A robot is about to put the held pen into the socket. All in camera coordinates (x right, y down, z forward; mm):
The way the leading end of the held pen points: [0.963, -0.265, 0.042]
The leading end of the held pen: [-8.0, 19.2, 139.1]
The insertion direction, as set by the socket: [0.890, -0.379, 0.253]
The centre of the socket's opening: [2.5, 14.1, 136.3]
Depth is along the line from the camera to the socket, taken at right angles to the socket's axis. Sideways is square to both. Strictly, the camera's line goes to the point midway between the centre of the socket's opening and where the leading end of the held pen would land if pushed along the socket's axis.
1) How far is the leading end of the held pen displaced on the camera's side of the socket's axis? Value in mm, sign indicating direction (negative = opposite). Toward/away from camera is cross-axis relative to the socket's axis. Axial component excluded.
-5.7
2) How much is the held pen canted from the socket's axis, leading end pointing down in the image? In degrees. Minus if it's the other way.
9
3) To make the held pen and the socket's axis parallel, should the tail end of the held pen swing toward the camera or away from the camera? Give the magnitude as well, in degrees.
toward, 11 degrees
